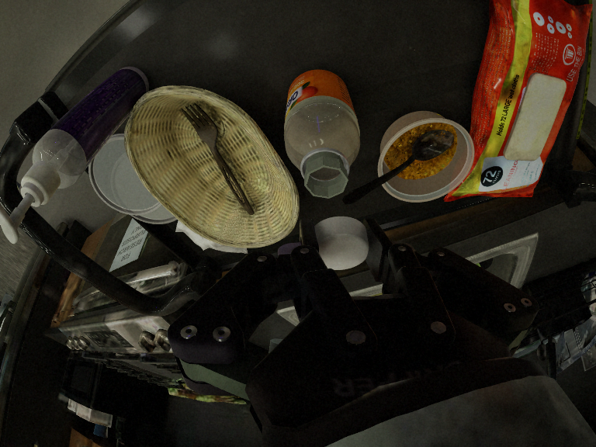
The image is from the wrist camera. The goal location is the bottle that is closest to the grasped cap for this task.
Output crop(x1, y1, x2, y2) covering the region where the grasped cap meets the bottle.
crop(270, 140, 400, 270)
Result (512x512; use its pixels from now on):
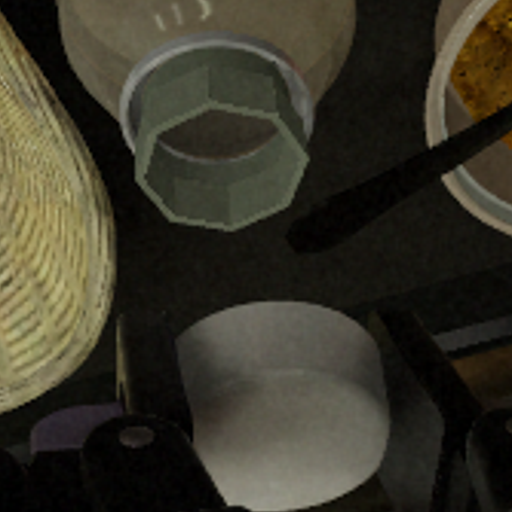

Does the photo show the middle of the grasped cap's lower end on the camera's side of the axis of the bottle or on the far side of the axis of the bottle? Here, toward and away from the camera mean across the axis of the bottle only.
Far side

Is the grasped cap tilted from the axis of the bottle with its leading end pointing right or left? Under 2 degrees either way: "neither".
neither

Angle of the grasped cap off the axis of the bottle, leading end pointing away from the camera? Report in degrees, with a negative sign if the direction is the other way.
1.2

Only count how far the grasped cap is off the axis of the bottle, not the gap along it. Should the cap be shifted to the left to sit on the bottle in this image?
Yes

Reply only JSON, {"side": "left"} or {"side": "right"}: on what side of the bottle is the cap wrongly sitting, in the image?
{"side": "right"}

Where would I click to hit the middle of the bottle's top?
(222, 170)

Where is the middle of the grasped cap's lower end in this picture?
(269, 377)

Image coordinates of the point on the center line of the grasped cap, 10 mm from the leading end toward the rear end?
(274, 430)

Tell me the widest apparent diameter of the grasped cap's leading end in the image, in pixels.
226 px

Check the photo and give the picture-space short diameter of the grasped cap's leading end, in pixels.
144 px

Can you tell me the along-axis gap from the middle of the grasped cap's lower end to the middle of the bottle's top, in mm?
35.0 mm

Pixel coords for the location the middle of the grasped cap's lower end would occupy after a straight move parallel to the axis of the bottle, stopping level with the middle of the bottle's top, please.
(251, 218)

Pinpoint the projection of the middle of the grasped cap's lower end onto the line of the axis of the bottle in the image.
(238, 330)
